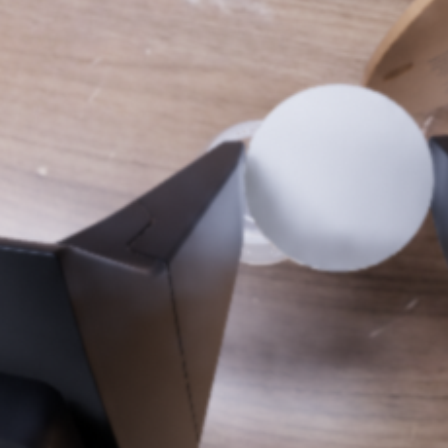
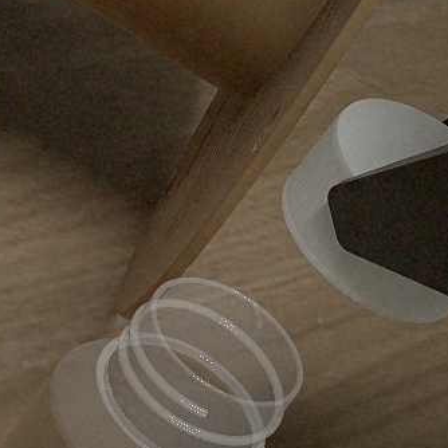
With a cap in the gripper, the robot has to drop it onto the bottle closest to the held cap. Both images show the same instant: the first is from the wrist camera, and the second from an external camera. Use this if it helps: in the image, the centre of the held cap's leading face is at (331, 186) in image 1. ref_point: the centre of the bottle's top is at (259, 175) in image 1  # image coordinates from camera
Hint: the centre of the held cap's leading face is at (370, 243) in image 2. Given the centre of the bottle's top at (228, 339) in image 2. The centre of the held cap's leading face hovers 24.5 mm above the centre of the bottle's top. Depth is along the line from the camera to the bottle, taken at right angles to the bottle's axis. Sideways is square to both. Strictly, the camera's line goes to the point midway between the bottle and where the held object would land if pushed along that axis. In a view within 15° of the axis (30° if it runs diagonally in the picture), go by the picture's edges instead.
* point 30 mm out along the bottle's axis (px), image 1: (257, 151)
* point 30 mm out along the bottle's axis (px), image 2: (315, 220)
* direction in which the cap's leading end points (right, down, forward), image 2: [-0.47, 0.65, 0.60]
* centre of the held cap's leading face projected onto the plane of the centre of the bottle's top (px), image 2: (299, 337)
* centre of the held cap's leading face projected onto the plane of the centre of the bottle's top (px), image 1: (320, 200)
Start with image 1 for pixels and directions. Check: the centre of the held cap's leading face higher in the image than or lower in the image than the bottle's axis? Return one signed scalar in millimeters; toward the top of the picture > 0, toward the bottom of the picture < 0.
-6.6
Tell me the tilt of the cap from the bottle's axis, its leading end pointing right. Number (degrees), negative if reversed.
+1
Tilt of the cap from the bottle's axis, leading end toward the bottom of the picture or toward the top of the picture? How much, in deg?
up, 2°
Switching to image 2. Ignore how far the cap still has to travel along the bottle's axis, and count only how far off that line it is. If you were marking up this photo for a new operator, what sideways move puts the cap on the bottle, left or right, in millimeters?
Left, 9.9 mm
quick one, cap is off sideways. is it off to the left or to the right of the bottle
to the right
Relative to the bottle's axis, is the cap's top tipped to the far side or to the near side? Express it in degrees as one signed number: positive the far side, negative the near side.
-1
